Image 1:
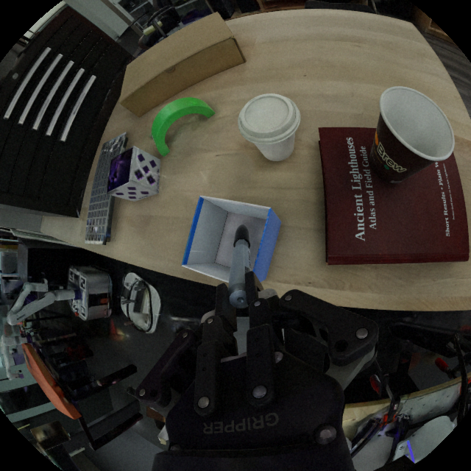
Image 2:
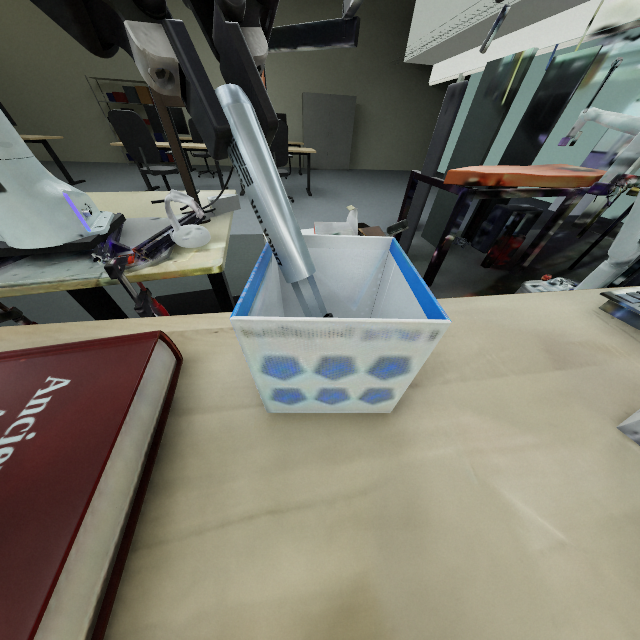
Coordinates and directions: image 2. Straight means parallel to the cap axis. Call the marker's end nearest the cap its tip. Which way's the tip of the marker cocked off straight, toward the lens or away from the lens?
Away
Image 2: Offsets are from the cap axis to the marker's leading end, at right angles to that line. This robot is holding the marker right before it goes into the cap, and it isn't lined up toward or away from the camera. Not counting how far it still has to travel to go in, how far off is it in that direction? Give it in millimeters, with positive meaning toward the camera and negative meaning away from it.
+2.7 mm
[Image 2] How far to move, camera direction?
2.7 mm away from the camera.
